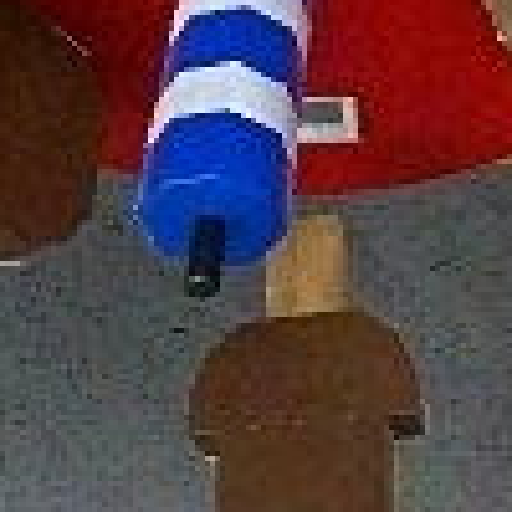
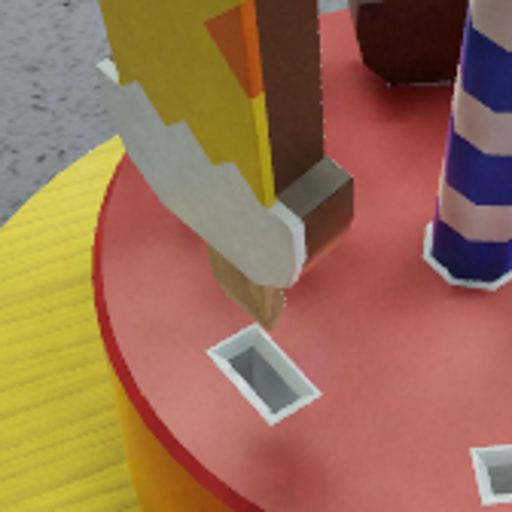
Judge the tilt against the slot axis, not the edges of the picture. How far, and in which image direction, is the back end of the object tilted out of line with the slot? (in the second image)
4° to the left
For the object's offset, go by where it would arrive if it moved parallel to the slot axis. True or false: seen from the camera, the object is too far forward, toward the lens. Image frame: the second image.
True
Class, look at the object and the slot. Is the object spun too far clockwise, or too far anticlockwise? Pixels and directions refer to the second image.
anticlockwise
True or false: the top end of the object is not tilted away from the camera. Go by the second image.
True
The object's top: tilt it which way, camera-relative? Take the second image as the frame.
Away from the camera.
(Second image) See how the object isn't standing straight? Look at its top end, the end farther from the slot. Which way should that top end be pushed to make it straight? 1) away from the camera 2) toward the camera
1
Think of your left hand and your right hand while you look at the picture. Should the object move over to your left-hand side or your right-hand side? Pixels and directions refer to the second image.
It should move over to the right-hand side.
